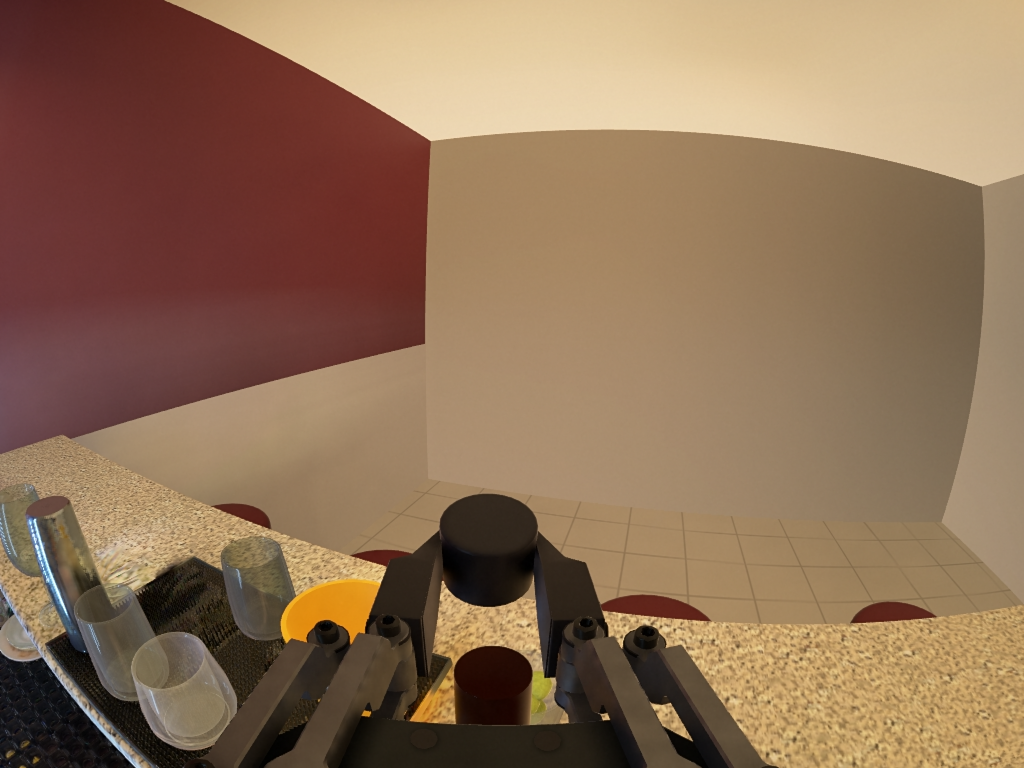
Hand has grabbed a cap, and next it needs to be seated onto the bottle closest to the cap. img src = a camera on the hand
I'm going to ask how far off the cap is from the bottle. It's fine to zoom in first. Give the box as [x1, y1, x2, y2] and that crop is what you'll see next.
[320, 460, 610, 750]
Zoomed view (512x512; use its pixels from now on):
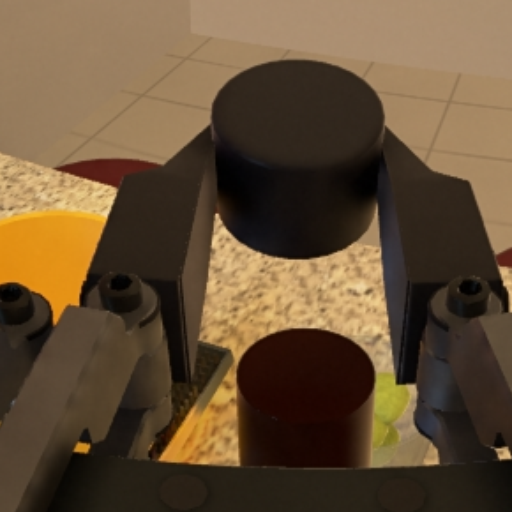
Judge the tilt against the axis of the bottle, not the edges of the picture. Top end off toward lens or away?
toward
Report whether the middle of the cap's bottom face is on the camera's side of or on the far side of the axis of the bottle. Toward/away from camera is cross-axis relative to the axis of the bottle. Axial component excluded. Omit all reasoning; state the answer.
far side
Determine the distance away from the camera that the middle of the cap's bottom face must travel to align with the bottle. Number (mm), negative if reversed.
-14.8
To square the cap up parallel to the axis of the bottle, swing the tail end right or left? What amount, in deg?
0°
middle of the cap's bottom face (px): (296, 199)
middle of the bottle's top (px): (305, 371)
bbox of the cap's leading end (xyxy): [217, 147, 376, 259]
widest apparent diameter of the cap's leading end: 159 px
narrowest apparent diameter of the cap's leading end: 112 px
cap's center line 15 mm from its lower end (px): (297, 143)
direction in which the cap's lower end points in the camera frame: [-0.04, 0.92, 0.38]
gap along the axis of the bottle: 33.5 mm
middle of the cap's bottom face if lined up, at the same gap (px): (306, 245)
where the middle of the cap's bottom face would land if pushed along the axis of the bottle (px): (296, 323)
